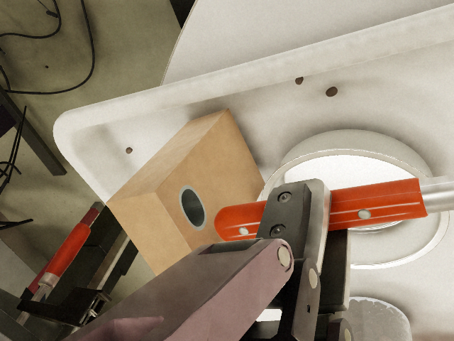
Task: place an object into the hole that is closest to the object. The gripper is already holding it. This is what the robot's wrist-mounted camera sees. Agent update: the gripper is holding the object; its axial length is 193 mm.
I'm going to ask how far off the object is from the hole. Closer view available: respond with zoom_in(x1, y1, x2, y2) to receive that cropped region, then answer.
zoom_in(150, 130, 310, 290)
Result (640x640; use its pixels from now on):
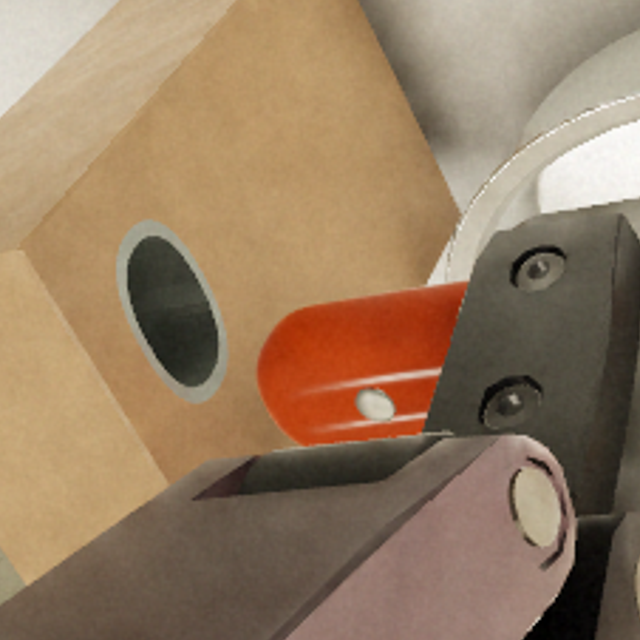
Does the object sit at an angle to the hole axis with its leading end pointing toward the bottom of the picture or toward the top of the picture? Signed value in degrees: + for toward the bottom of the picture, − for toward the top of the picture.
+0.5
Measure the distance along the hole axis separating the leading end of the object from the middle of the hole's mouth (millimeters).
9.1 mm
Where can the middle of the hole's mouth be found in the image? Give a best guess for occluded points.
(174, 311)
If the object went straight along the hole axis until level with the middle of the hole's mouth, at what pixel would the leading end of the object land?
(208, 397)
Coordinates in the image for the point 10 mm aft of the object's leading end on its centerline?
(342, 378)
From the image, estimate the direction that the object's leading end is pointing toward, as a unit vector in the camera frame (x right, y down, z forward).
[-0.82, 0.20, 0.53]
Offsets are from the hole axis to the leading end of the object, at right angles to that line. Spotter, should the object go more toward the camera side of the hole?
Yes
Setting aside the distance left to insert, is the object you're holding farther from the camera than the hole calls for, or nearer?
Farther
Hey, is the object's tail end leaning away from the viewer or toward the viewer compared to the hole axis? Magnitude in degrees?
Away, 0.4 degrees
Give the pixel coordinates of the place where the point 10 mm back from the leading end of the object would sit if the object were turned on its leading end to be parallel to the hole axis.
(342, 379)
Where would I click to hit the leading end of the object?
(270, 389)
